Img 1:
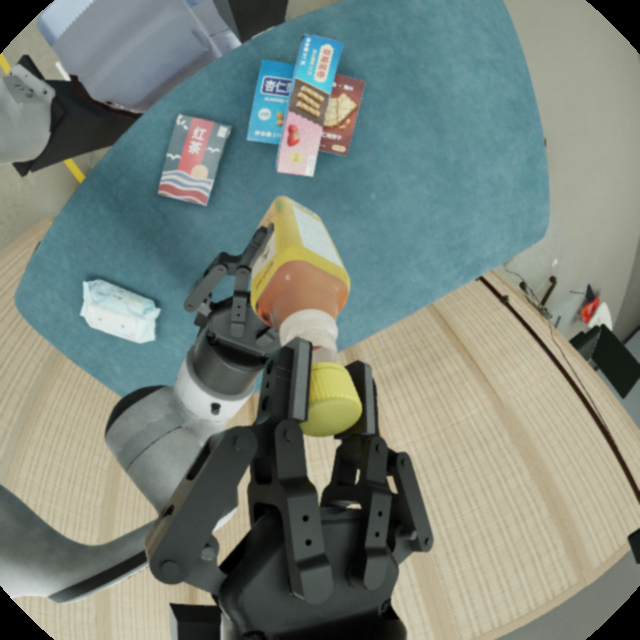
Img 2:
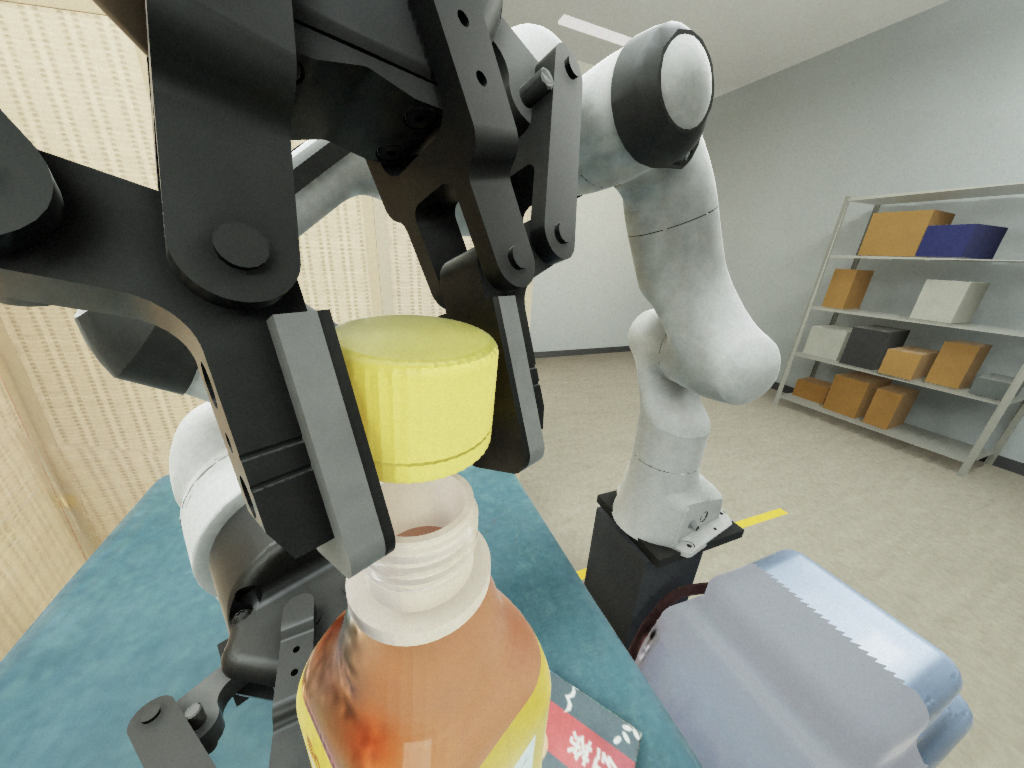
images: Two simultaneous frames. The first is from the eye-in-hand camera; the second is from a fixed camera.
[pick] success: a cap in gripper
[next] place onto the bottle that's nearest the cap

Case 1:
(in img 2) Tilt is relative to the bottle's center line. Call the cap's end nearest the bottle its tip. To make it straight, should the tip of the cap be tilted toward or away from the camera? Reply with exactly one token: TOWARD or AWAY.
TOWARD

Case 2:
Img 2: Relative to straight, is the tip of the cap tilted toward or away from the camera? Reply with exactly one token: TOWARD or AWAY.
AWAY

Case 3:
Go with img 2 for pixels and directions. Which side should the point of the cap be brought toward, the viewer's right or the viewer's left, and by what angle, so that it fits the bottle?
The viewer's right, 3°

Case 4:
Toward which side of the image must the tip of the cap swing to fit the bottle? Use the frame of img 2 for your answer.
Right
